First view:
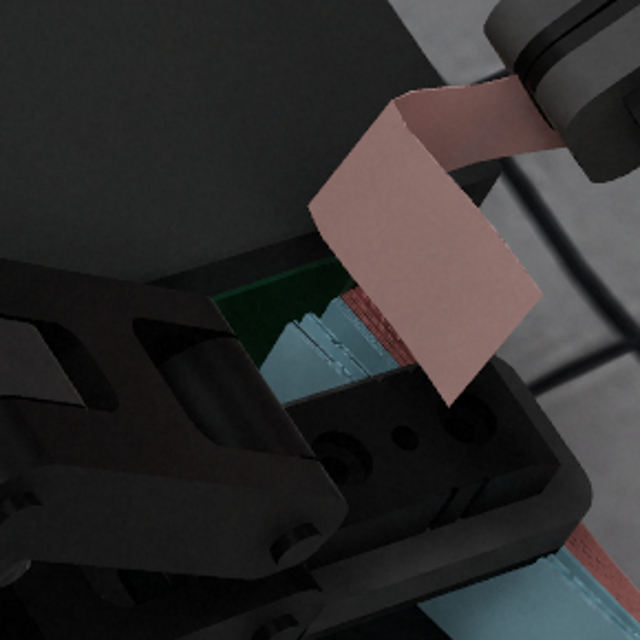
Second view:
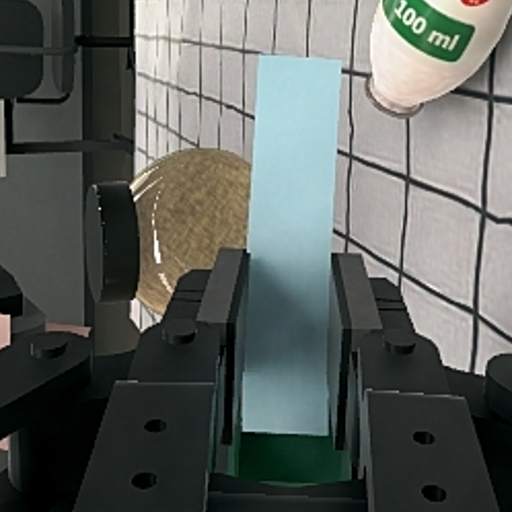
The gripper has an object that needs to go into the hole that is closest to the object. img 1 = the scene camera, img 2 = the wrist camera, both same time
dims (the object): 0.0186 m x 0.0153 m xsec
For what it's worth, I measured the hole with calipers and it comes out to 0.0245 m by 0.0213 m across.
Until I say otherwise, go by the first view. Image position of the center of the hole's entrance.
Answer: (244, 345)
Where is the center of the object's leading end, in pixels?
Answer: (308, 341)
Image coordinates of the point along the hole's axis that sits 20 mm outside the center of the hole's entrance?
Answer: (344, 498)
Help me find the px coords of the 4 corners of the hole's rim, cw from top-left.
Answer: (203, 301), (367, 251), (281, 387), (121, 439)
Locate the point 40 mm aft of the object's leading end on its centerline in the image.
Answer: (567, 623)
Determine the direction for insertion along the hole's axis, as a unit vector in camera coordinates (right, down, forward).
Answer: [-0.52, -0.76, 0.39]
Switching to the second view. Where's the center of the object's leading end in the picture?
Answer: (282, 418)
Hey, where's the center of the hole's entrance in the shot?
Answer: (294, 447)
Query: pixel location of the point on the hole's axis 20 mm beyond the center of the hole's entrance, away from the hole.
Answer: (300, 357)
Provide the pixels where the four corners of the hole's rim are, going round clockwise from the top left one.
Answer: (237, 414), (350, 420), (360, 486), (230, 479)
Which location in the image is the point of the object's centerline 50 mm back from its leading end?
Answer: (295, 179)
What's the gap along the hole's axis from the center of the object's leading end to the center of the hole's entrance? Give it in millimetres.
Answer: 3.1 mm
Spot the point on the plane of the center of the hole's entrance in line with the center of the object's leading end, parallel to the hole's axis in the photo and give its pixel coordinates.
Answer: (281, 431)
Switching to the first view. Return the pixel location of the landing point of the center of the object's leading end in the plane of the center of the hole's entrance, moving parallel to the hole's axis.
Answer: (293, 318)
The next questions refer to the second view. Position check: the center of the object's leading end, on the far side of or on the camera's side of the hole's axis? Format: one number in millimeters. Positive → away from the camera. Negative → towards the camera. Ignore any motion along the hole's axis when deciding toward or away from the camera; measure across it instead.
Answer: 5.2
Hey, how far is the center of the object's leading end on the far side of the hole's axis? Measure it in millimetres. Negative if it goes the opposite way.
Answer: 5.2
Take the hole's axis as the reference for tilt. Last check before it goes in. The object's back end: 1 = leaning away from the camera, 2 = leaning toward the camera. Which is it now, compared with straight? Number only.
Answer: 1
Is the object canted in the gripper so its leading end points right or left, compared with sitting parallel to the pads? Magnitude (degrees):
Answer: Left, 0.4°
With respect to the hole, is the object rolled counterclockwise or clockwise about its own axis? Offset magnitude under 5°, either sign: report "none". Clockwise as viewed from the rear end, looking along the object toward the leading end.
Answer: none
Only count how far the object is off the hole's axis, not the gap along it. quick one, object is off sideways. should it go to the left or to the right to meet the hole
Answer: to the right
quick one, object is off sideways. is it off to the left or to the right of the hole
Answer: to the left
